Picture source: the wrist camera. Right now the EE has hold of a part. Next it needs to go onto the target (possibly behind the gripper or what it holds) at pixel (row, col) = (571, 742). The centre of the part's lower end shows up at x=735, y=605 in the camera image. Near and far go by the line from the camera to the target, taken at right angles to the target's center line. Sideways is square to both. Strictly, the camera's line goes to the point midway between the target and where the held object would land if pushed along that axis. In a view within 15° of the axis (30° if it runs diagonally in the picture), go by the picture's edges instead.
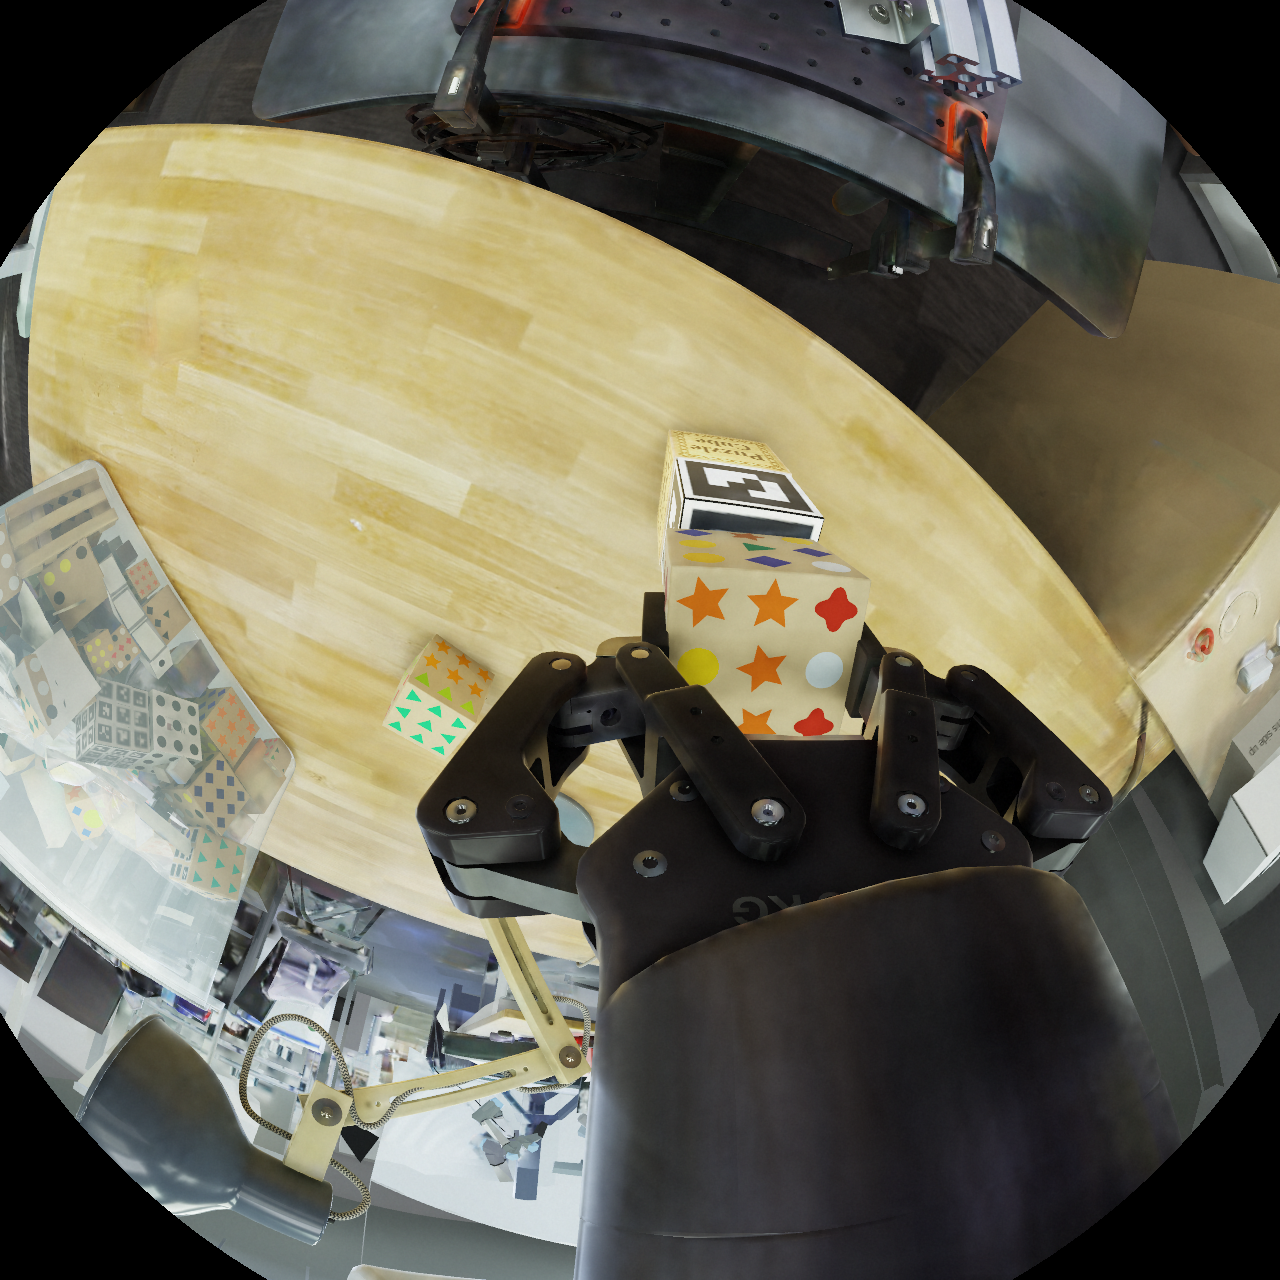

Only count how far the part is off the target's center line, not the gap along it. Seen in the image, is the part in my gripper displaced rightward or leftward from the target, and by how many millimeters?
Leftward, 7 mm
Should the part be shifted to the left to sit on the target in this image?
No
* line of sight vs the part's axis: 20°
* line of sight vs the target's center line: 30°
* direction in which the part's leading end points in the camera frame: [0.03, -0.38, 0.93]
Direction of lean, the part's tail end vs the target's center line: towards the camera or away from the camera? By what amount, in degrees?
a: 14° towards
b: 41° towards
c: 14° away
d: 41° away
a
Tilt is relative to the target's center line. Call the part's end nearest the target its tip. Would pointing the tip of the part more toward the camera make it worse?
No
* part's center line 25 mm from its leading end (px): x=745, y=628
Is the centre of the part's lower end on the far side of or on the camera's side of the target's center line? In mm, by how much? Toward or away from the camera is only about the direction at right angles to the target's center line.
7 mm to the far side
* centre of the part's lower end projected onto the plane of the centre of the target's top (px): x=731, y=590
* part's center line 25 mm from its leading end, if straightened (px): x=745, y=644
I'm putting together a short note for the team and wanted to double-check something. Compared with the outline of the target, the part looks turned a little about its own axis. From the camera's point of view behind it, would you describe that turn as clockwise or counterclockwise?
Counterclockwise
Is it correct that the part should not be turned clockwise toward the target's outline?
No
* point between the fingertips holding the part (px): x=745, y=617
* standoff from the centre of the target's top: 11 mm
